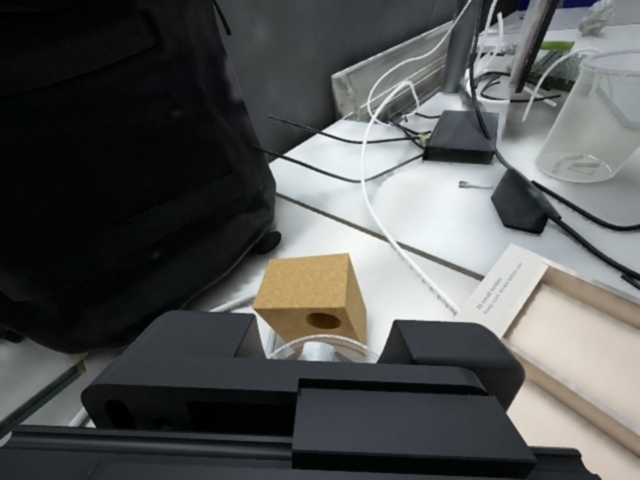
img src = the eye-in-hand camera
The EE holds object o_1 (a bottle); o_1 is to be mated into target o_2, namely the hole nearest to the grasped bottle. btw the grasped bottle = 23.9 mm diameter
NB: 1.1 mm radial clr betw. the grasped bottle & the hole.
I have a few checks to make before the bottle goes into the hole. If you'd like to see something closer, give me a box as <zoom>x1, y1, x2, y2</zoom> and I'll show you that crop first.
<zoom>270, 280, 370, 380</zoom>
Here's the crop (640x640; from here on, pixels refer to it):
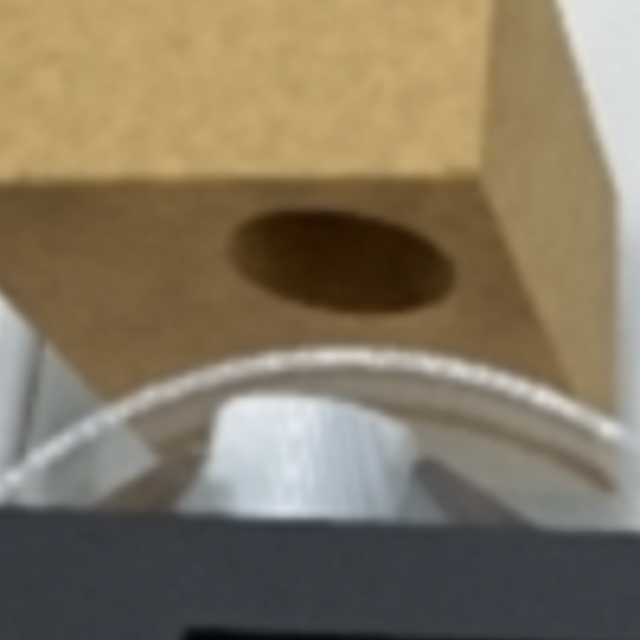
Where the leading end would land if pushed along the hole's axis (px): [336, 271]
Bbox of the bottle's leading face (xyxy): [217, 391, 415, 450]

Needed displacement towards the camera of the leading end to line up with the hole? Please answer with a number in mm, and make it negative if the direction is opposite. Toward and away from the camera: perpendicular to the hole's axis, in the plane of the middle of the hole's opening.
2

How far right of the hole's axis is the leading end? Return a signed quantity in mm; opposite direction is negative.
0
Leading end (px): [315, 422]
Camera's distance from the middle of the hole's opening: 17.6 cm
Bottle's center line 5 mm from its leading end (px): [309, 473]
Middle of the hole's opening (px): [340, 264]
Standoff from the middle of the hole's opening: 17 mm
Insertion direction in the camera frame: [0.14, -0.72, 0.68]

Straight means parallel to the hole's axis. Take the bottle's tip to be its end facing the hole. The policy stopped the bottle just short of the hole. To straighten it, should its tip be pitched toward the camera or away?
Its tip should be pitched away from the camera.

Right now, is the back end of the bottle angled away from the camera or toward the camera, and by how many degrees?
Away from the camera, 5 degrees
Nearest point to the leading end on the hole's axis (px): [319, 416]
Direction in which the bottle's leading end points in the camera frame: [0.13, -0.78, 0.62]
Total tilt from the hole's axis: 5°
